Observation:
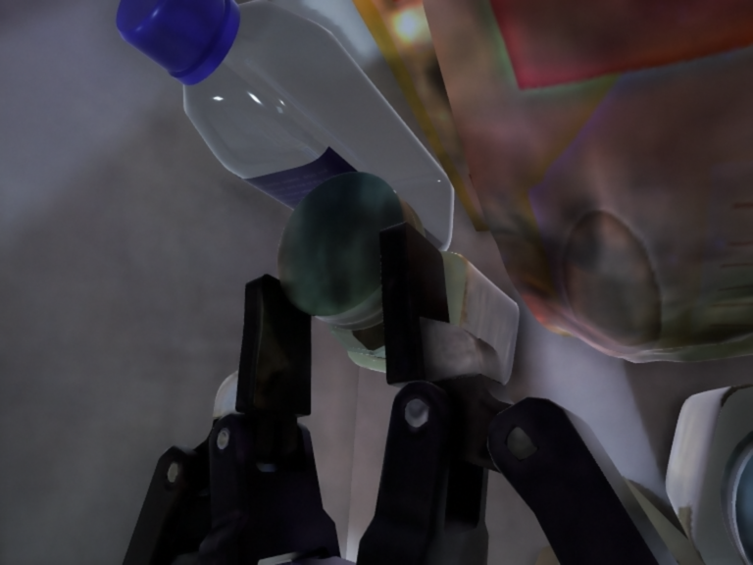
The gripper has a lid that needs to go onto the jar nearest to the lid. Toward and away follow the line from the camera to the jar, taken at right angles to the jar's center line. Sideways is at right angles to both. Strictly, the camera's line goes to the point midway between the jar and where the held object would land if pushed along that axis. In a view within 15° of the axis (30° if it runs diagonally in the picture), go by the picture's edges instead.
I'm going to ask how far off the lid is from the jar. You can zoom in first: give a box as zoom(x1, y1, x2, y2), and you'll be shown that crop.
zoom(190, 70, 520, 400)
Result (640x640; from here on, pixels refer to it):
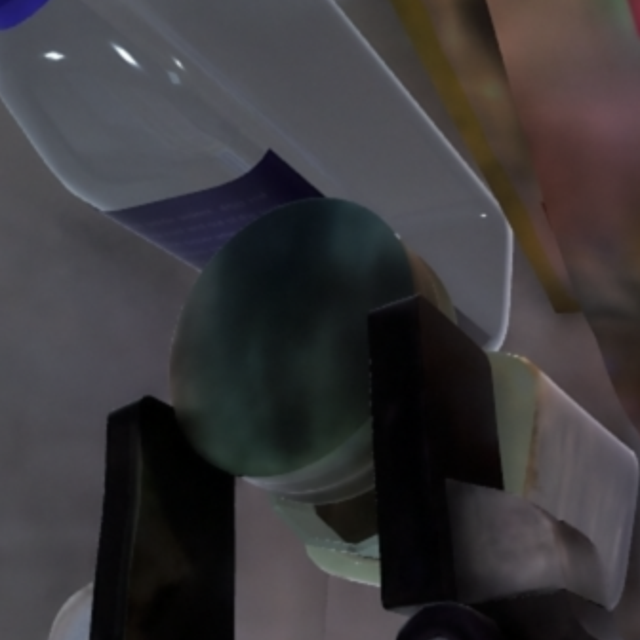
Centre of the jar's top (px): (350, 438)
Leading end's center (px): (333, 367)
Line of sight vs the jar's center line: 35°
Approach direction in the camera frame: [0.51, 0.25, 0.82]
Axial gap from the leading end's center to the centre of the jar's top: 10 mm
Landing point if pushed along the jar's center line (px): (365, 385)
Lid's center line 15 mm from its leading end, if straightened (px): (277, 338)
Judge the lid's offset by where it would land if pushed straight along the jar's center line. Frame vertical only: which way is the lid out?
Toward the top
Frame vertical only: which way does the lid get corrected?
Toward the bottom
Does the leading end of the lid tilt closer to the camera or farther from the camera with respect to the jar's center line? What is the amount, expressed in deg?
0°
